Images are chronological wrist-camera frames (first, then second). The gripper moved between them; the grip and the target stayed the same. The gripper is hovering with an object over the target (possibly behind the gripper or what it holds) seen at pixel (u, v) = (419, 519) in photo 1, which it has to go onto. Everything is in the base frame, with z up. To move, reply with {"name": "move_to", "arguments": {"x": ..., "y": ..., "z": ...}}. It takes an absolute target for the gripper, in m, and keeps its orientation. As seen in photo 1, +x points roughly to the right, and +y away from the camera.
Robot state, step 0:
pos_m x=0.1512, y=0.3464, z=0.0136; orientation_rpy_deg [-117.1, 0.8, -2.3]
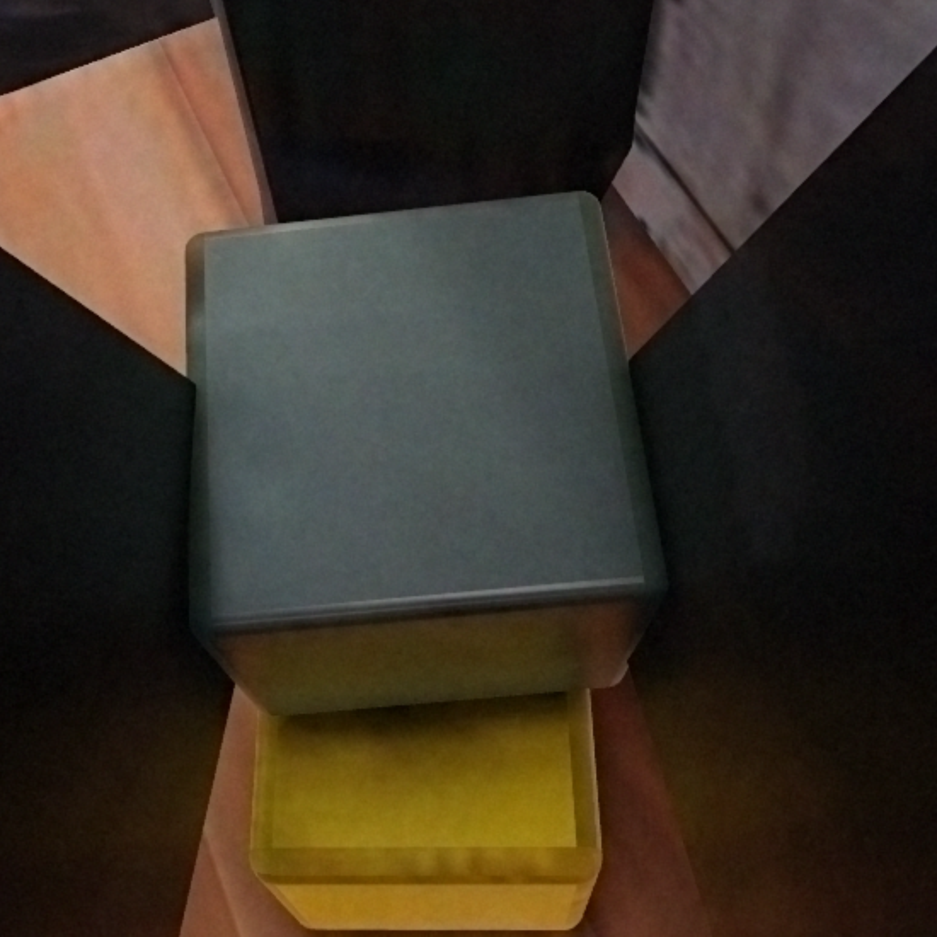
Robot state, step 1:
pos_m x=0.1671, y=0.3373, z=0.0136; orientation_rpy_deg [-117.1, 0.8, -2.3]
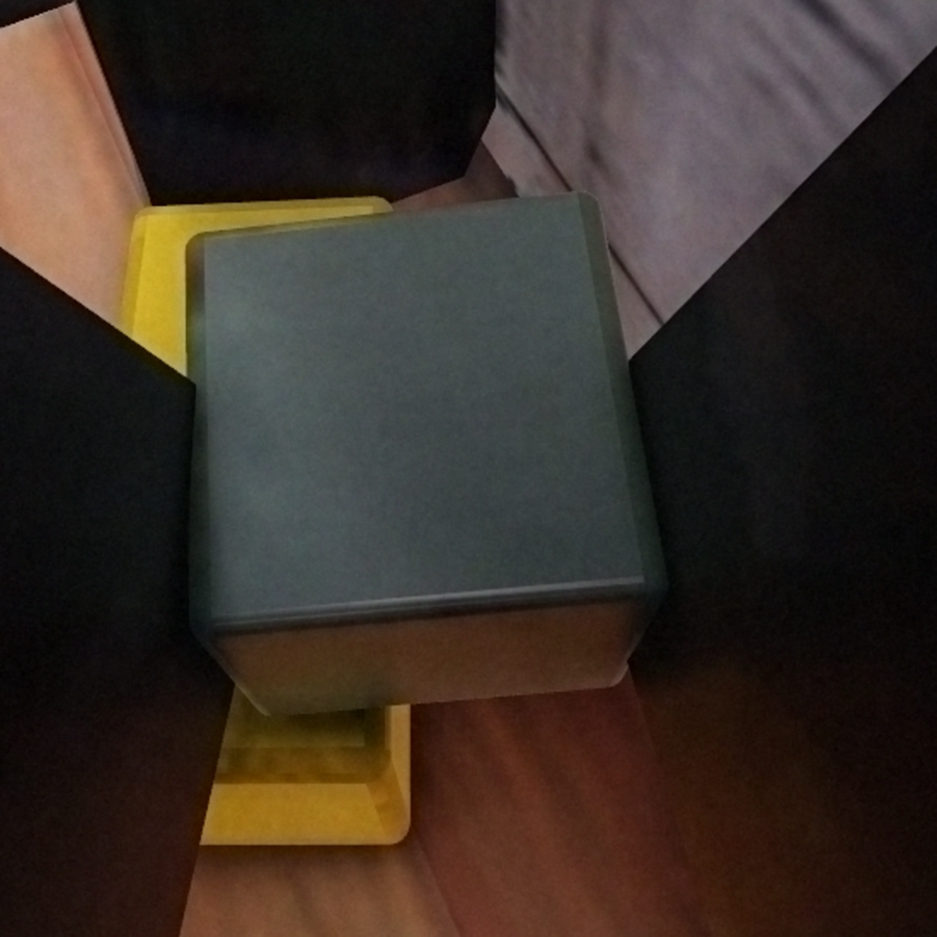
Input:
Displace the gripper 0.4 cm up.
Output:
{"name": "move_to", "arguments": {"x": 0.1671, "y": 0.3373, "z": 0.0176}}
